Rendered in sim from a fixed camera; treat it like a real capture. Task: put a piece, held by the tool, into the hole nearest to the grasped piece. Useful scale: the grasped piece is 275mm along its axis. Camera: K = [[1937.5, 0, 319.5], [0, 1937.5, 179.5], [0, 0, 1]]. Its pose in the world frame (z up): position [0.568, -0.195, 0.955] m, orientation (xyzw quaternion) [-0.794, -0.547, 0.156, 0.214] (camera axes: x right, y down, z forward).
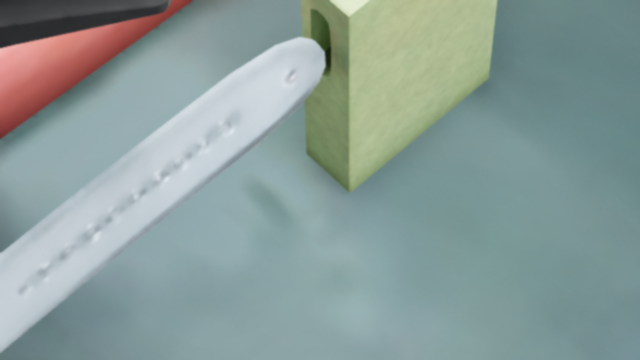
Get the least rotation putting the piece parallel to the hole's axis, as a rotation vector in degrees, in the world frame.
[1, 0, 0]
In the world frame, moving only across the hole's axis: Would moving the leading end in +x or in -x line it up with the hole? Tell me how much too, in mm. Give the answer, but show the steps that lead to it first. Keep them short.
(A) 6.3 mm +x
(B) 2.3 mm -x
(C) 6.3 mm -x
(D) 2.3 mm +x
Move down in the image ≈ -1.2 mm, along [0.82, 0.34, -0.46]
Move away from the camera ≈ 3.1 mm, along [-0.42, -0.18, -0.89]
x: -1.2 × 0.82 + 3.1 × -0.42 = -2.3 mm
=> B
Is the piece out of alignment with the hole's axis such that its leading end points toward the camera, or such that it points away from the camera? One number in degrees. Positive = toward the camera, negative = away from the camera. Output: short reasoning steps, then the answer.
If it were straight, the piece would be seen about 68° from end-on
It's seen about 67° from end-on
Its tail end leans 68 - 67 = 1° toward the camera, so its leading end points away from the camera
=> -1
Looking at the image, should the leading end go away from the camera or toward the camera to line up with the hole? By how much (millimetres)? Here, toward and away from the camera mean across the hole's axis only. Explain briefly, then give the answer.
Leading end at [321, 50], hole at [321, 44]
Gap along the axis ≈ 2.2 mm
Pushed straight in, it lands at [328, 45]
Its miss has a component of 5.1 px toward the camera
Scale that way ≈ 1.64 px/mm
Offset = 5.1 / 1.64 = 3.1 mm
=> 3.1 mm away
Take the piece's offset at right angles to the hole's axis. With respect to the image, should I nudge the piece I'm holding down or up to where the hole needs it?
up
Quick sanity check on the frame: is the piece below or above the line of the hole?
Below
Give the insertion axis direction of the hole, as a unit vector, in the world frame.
[-0.39, 0.92, 0.00]
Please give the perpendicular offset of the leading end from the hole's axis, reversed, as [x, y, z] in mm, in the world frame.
[-2.3, -1.0, -2.2]
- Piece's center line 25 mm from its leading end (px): [241, 112]
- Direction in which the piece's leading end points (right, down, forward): [0.73, -0.59, 0.35]
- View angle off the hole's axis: 67°
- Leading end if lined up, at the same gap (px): [314, 49]
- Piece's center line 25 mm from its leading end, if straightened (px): [242, 112]
